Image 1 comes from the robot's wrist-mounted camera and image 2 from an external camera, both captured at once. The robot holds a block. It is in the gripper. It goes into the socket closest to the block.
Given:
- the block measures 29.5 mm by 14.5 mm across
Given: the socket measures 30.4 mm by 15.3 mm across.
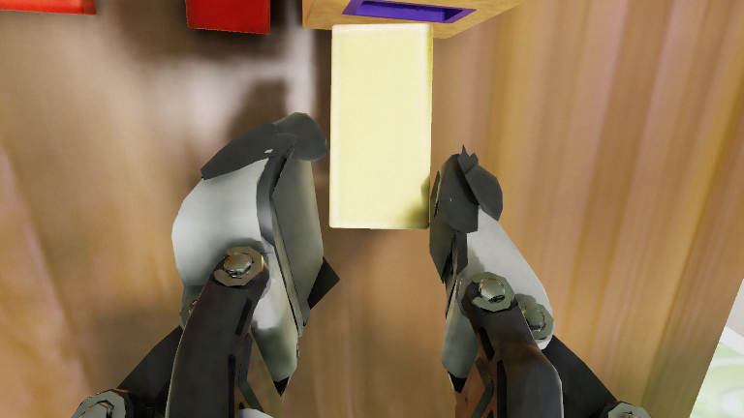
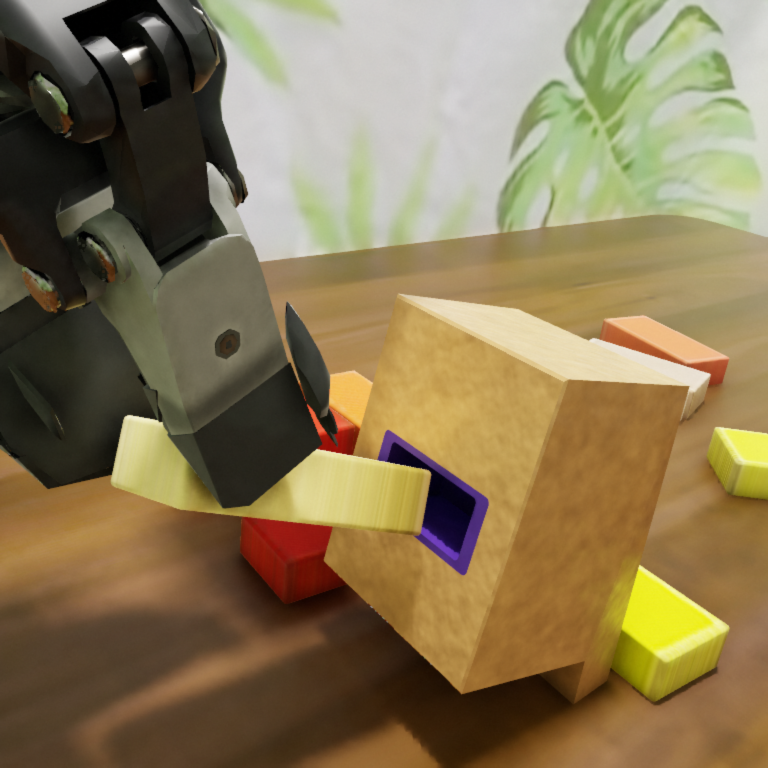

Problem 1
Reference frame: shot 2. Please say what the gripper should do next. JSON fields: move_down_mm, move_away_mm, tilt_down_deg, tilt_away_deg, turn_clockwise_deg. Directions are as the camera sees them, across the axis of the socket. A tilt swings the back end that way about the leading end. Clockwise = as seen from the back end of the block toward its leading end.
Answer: {"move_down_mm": 1.7, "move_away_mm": -6.9, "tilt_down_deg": 9, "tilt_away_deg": 3, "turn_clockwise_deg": 19}
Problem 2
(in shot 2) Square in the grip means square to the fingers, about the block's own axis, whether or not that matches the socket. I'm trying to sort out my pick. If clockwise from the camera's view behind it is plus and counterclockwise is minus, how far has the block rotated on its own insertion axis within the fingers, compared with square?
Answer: -3°
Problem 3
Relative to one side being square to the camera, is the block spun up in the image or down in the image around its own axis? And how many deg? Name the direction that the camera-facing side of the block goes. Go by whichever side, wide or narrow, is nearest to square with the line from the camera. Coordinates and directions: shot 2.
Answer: down, 3 degrees
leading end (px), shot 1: [383, 32]
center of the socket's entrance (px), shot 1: [407, 11]
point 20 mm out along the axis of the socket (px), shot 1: [404, 80]
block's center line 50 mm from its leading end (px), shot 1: [380, 195]
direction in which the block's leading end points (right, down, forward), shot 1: [0.02, -1.00, -0.03]
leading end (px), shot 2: [384, 493]
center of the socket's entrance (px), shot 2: [423, 498]
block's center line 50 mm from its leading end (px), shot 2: [194, 465]
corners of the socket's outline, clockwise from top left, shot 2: [393, 440], [476, 499], [456, 562], [376, 497]
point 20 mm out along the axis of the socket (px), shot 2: [354, 503]
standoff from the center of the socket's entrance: 0.0059 m
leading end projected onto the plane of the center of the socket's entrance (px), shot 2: [403, 492]
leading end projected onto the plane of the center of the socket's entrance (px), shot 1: [383, 11]
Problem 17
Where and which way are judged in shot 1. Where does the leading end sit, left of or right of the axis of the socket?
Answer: left
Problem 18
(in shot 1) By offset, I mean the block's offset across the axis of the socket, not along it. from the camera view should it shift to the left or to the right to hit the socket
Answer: to the right
